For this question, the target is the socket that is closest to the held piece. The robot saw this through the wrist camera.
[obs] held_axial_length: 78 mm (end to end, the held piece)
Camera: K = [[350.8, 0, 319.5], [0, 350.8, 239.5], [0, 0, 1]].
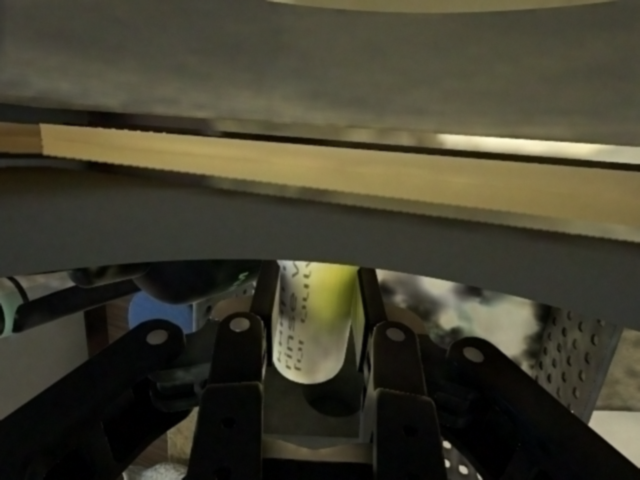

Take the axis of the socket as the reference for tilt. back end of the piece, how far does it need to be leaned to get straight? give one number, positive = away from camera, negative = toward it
-4.4°
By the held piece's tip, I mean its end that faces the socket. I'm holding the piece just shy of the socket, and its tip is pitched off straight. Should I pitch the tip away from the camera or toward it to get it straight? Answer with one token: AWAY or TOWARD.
AWAY
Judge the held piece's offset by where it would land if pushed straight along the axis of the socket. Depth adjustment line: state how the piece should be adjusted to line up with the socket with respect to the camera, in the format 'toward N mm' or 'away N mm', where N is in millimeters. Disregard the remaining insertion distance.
away 3.6 mm
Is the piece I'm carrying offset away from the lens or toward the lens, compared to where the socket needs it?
It's offset toward the lens.
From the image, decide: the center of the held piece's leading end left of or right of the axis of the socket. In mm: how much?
14.1 mm left
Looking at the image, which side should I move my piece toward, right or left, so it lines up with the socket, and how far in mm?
Right, 14.1 mm
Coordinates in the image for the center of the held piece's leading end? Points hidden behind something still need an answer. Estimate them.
[307, 359]
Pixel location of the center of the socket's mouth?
[335, 386]
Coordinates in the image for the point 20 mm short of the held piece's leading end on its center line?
[310, 325]
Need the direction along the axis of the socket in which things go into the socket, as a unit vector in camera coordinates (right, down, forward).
[-0.07, 0.83, 0.55]
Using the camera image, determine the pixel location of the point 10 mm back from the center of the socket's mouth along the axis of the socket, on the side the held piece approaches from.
[337, 373]
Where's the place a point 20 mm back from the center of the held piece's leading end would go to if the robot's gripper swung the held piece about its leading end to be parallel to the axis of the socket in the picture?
[310, 327]
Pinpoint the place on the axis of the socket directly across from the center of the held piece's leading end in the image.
[339, 356]
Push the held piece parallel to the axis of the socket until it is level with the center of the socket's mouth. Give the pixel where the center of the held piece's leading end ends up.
[305, 388]
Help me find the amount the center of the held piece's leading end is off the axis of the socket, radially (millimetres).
14.5
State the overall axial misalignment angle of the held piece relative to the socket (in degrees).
4.4
